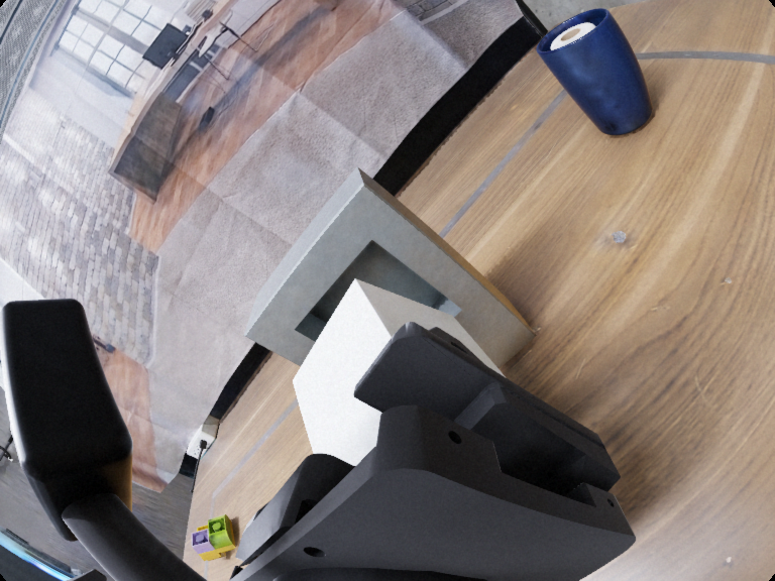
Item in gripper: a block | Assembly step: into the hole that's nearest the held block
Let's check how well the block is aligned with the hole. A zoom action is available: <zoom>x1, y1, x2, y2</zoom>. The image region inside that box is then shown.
<zoom>170, 180, 530, 540</zoom>
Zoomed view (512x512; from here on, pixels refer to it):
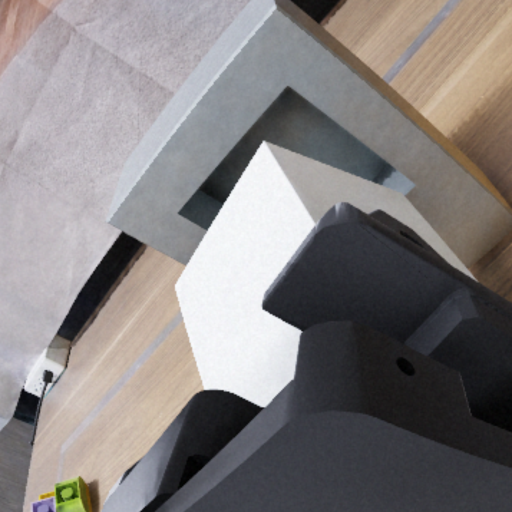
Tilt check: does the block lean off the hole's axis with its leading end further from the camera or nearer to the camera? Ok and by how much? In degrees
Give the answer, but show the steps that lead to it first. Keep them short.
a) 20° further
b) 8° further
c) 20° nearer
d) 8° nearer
If it were straight, the block would be seen about 41° from end-on
It's seen about 49° from end-on
Its back end leans 49 - 41 = 8° further from the camera, so its leading end points nearer to the camera
=> d
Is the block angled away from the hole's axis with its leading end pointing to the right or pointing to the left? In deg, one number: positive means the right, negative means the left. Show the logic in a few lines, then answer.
Leading end at (292, 239)
10 mm back along its center line: (302, 258)
If it were straight, that would be at (295, 257)
The difference has a component of 6.8 px to the right
At about 2.9 px/mm, that's 6.8 / 2.9 = 2.3 mm
Its back end leans asin(2.3 / 10) = 13° that way, so its leading end points to the left
=> -13
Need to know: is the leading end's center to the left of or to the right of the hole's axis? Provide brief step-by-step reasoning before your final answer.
Leading end at (292, 239), hole at (298, 199)
Gap along the axis ≈ 23.6 mm
Pushed straight in, it lands at (285, 201)
Its miss has a component of 13.2 px to the left
Scale that way ≈ 2.49 px/mm
Offset = 13.2 / 2.49 = 5.3 mm
=> Left
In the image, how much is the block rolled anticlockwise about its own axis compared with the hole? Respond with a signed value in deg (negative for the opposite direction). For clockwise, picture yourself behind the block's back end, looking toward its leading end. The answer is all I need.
+8
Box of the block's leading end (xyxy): [174, 140, 402, 305]
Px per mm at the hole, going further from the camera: 2.0
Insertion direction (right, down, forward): [-0.15, -0.51, 0.85]
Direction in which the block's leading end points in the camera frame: [-0.39, -0.54, 0.75]
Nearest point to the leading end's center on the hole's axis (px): (307, 237)
